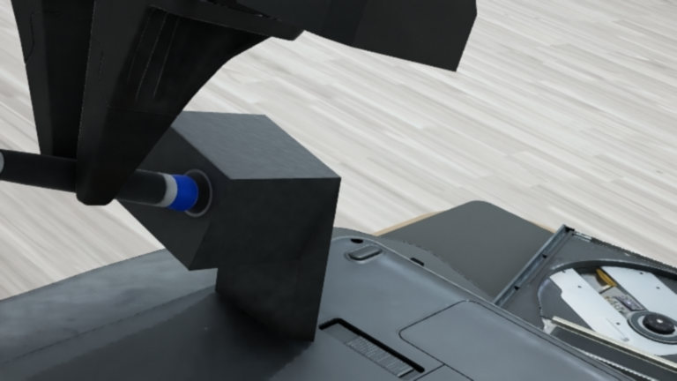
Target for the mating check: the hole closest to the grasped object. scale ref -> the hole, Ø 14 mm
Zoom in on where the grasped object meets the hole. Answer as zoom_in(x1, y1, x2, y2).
zoom_in(100, 100, 260, 260)
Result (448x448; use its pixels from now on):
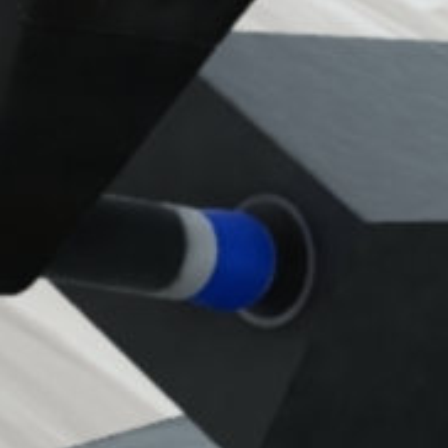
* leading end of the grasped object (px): [244, 263]
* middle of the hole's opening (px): [266, 260]
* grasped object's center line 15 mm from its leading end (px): [161, 250]
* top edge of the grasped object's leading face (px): [246, 216]
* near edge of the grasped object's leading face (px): [281, 262]
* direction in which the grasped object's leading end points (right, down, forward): [0.53, 0.10, 0.84]
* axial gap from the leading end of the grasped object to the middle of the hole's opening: 4 mm
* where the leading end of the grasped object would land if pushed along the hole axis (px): [270, 262]

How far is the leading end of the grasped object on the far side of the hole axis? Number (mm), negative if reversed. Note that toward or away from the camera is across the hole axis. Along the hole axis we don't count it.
-1

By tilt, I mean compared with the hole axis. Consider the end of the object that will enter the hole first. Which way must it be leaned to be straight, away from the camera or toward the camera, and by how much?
Toward the camera, 6°

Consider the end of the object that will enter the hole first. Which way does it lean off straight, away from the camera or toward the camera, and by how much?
Away from the camera, 6°

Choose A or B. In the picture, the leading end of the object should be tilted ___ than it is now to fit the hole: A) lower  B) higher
B

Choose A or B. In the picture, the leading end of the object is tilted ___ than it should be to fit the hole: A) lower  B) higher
A

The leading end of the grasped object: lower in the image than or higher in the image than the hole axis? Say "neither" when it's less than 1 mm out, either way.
neither
